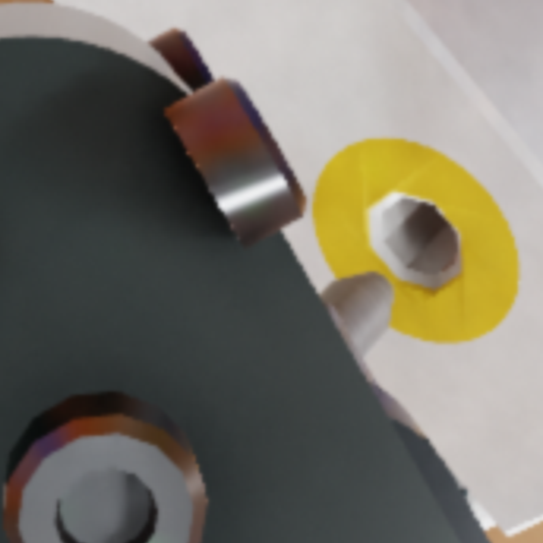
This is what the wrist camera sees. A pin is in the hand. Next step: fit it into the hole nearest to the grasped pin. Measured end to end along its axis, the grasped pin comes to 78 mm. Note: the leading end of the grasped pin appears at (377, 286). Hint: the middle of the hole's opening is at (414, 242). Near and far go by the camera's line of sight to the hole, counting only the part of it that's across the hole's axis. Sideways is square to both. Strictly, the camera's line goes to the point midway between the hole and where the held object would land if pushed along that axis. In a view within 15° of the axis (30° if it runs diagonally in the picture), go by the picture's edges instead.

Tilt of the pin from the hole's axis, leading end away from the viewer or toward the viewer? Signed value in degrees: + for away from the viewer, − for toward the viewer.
2.0
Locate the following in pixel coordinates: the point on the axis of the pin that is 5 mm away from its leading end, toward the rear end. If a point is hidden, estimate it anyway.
(355, 311)
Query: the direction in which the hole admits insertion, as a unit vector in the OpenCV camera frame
[0.52, -0.52, 0.68]
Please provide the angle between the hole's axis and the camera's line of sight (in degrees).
44.1°
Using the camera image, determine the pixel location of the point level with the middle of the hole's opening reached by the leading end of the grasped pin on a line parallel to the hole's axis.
(417, 246)
